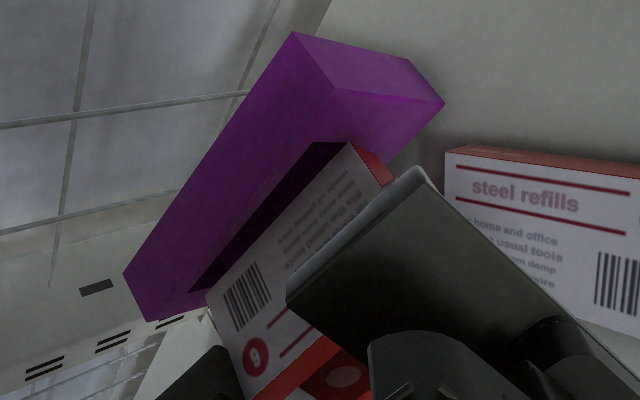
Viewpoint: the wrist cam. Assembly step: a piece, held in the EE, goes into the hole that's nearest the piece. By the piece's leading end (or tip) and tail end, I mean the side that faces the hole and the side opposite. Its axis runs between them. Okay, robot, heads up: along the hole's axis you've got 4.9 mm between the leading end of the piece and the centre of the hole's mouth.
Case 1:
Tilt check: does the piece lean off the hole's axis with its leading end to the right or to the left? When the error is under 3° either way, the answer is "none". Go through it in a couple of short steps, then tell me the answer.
Leading end at [286, 227]
10 mm back along its center line: [300, 254]
If it were straight, that would be at [304, 256]
The difference has a component of 2.7 px to the left
At about 3.58 px/mm, that's 2.7 / 3.58 = 0.8 mm
Its tail end leans asin(0.8 / 10) = 5° that way, so its leading end points to the right
So: right
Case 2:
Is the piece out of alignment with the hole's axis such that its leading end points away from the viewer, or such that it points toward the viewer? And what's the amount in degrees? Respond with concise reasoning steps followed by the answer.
If it were straight, the piece would be seen about 70° from end-on
It's seen about 55° from end-on
Its tail end leans 70 - 55 = 15° toward the viewer, so its leading end points away from the viewer
So: away, 15°
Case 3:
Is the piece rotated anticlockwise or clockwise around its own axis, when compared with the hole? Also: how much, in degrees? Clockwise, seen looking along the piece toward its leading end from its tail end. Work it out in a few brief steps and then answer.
Across its leading end, its midline runs from [220, 297] to [363, 147]
Matched to the hole, that would run from [235, 298] to [349, 142]
So it's rolled about 10° clockwise
So: clockwise, 10°
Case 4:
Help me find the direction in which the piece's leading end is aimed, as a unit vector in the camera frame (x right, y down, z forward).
[-0.41, -0.70, 0.58]
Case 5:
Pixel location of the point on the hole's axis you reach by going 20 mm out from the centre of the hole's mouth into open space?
[298, 280]
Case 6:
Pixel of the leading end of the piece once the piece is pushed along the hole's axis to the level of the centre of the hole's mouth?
[278, 214]
